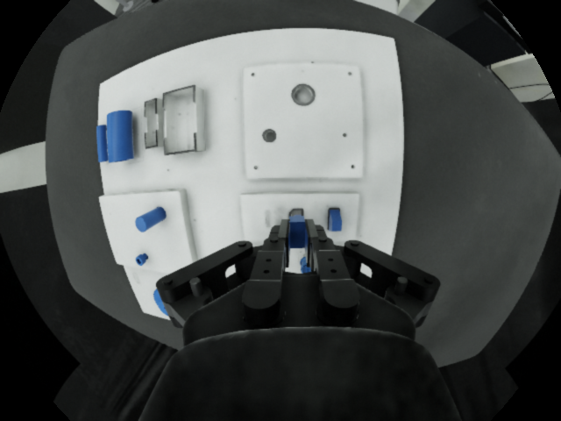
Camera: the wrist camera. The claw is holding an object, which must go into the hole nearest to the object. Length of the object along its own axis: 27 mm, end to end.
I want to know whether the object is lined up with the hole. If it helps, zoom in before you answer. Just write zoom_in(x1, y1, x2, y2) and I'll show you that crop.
zoom_in(250, 190, 350, 290)
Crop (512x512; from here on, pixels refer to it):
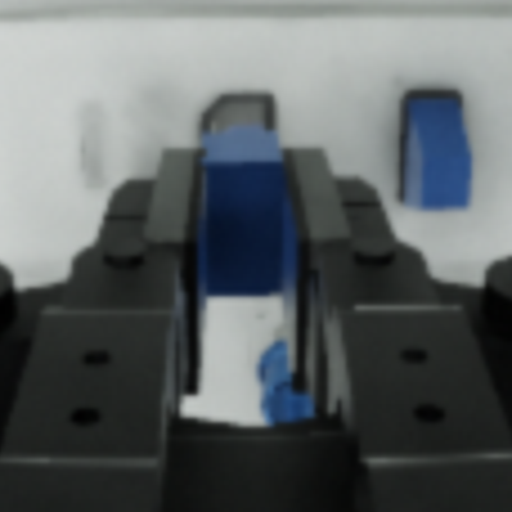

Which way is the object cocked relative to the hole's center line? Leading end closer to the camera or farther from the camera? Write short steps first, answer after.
If it were straight, the object would be seen about 21° from end-on
It's seen about 17° from end-on
Its rear end leans 21 - 17 = 4° closer to the camera, so its leading end points farther from the camera
So: Farther

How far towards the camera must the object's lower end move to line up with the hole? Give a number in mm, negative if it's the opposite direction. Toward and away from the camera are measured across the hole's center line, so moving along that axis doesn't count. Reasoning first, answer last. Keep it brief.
Leading end at (240, 174), hole at (238, 150)
Gap along the axis ≈ 19.4 mm
Pushed straight in, it lands at (240, 138)
Its miss has a component of 12.4 px closer to the camera
Scale that way ≈ 5.01 px/mm
Offset = 12.4 / 5.01 = 2.5 mm
So: -2.5
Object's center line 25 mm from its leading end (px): (243, 225)
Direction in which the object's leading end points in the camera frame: [0.06, -0.23, 0.97]
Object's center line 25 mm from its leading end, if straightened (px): (239, 233)
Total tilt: 3°
